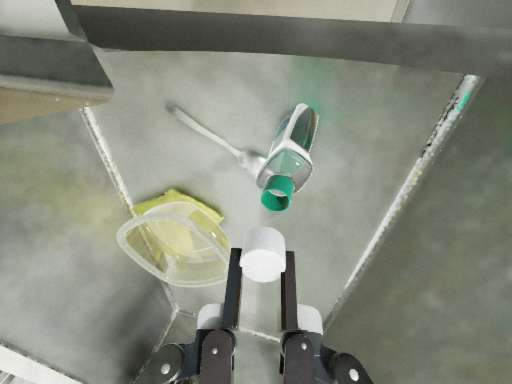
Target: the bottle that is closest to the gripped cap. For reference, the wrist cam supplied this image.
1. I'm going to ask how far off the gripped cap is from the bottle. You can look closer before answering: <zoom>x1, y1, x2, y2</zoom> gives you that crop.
<zoom>210, 140, 360, 290</zoom>
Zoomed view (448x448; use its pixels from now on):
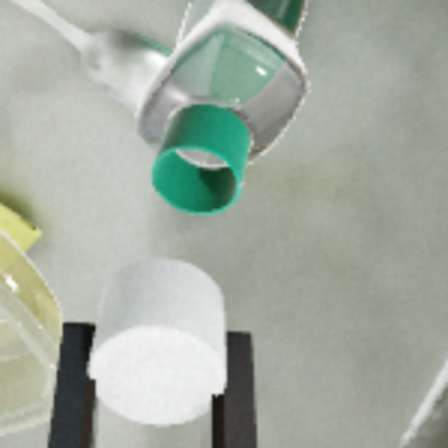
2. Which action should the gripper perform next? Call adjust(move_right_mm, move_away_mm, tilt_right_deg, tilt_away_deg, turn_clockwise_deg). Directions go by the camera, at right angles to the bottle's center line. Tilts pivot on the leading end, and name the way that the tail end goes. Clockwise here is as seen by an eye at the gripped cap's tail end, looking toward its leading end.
adjust(-0.3, -4.4, -7, 12, 0)
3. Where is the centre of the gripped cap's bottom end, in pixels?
x=162, y=306
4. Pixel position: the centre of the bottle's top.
x=195, y=181
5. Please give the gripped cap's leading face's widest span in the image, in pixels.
123 px
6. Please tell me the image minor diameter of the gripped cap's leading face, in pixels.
93 px
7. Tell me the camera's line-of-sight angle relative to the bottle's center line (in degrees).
43 degrees
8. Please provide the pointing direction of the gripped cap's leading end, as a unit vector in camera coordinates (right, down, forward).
[0.09, -0.49, 0.87]
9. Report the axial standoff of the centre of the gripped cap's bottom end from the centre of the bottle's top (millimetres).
31 mm
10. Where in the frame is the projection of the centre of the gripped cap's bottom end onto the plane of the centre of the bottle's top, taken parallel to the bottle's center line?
x=193, y=196
